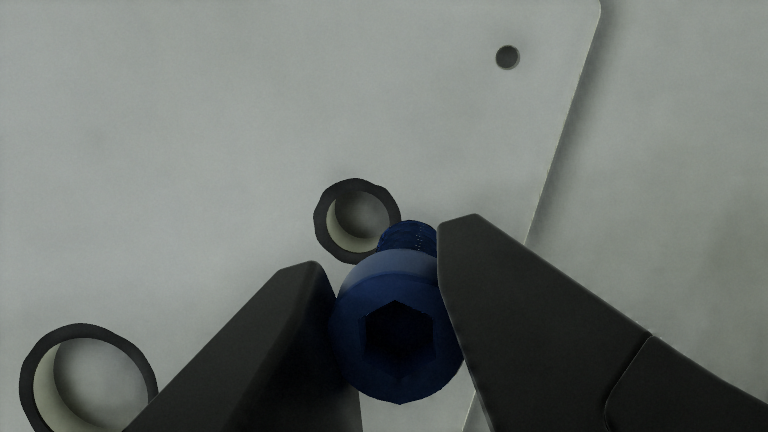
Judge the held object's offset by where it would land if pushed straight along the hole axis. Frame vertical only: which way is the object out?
Toward the top
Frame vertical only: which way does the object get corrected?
Toward the bottom
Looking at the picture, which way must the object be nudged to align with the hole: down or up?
Down
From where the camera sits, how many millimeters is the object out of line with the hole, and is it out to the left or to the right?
9 mm, to the right
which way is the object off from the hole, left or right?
right
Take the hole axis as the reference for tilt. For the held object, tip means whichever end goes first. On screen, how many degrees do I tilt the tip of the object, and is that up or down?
2°, down
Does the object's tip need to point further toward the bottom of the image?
Yes
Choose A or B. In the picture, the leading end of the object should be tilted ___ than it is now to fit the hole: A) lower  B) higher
A
